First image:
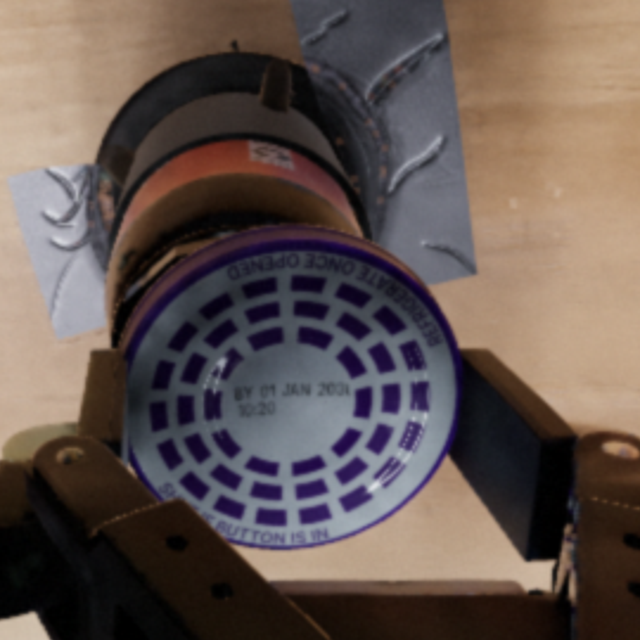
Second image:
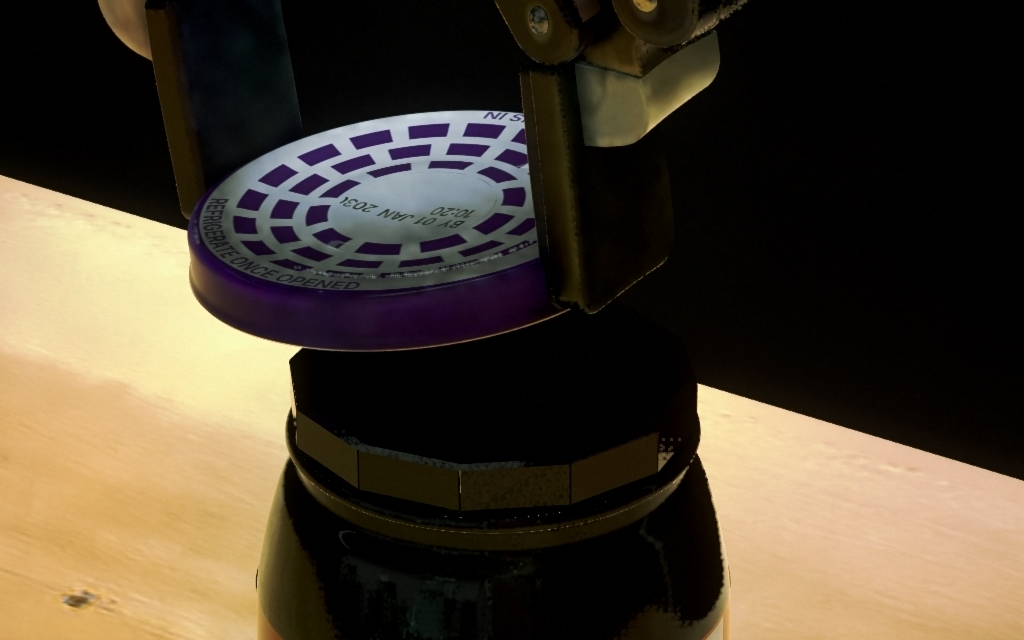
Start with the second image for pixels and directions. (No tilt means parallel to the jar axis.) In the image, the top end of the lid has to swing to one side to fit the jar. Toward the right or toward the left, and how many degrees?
Toward the right, 6°
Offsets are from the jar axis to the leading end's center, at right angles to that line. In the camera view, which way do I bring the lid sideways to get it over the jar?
To the right
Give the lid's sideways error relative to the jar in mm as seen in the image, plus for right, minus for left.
-10.2 mm
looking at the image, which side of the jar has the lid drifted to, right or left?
left
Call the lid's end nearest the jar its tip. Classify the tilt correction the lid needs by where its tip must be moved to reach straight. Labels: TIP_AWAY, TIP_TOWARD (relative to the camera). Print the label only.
TIP_AWAY
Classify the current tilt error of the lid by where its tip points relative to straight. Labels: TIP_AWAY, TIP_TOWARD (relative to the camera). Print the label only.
TIP_TOWARD
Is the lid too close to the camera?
Yes.
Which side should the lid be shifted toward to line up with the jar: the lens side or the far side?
the far side
